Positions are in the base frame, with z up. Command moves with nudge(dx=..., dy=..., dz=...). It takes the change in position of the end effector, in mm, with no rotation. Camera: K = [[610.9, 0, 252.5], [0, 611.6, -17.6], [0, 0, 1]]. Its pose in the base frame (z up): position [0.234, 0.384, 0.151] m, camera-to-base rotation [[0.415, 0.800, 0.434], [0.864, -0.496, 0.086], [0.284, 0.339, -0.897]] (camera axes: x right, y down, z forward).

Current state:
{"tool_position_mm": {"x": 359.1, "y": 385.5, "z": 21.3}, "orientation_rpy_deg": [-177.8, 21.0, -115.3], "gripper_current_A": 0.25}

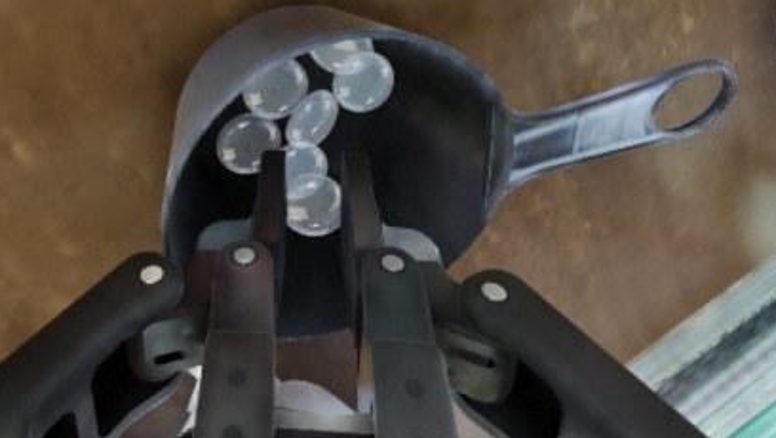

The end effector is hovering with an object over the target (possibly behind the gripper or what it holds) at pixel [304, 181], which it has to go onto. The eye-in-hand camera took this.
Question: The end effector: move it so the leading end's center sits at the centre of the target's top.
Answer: nudge(dx=0.0, dy=-0.1, dz=-6.8)
